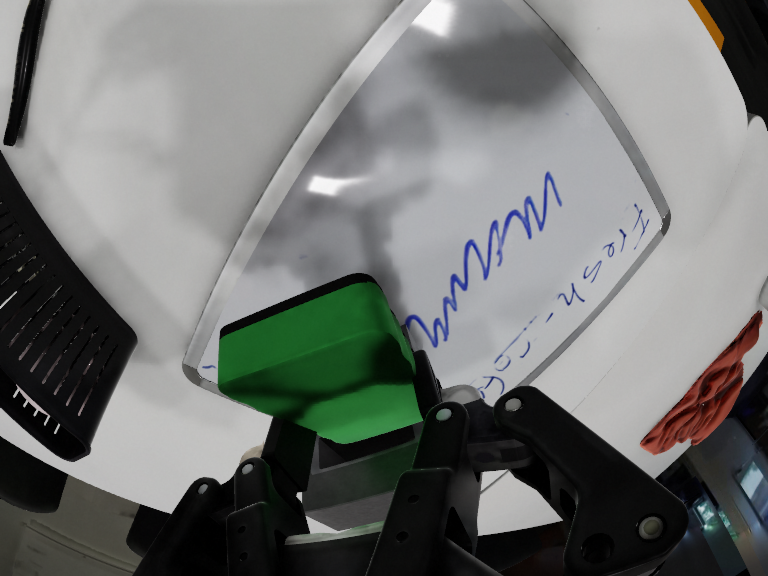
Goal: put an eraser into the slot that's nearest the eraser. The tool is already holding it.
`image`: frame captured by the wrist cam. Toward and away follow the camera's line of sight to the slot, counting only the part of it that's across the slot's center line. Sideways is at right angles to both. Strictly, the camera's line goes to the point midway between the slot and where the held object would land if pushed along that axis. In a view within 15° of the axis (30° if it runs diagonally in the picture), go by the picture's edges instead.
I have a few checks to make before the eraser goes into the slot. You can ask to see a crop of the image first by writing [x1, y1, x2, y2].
[220, 170, 540, 490]
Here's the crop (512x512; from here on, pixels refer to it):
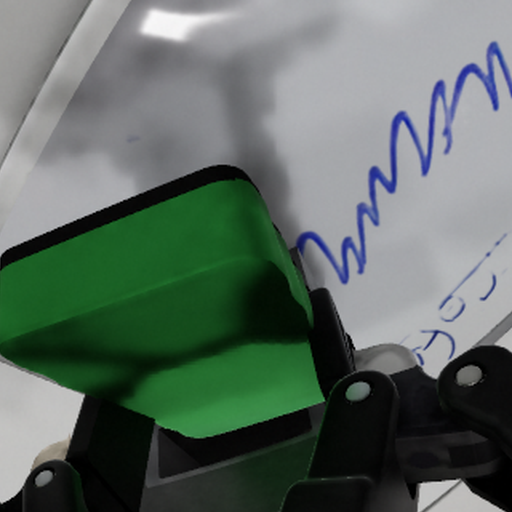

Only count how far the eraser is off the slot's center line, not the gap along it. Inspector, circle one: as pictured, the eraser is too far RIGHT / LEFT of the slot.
Right

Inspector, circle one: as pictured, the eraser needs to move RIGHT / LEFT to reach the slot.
Left

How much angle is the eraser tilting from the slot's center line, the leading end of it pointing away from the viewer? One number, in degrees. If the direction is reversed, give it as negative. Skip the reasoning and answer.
20

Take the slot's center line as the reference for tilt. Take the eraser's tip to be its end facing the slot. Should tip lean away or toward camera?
toward

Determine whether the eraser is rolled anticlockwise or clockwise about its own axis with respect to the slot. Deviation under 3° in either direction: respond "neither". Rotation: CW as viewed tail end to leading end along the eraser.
neither

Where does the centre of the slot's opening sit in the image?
(229, 430)

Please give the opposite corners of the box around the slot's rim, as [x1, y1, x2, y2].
[157, 377, 313, 479]

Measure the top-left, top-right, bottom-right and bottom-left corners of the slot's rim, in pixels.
(157, 428), (300, 377), (313, 430), (158, 479)

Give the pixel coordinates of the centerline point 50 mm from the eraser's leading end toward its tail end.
(212, 349)

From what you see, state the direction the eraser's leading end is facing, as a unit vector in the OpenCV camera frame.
[0.28, 0.54, 0.80]

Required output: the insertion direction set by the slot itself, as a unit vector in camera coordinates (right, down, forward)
[0.41, 0.75, 0.52]

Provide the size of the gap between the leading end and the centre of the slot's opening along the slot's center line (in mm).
10 mm

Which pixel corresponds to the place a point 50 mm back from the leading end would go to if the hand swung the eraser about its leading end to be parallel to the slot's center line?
(193, 298)

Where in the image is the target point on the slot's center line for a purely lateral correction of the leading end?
(216, 417)

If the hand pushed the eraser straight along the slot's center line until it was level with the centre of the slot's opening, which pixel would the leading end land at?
(278, 405)

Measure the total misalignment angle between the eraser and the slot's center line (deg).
21°
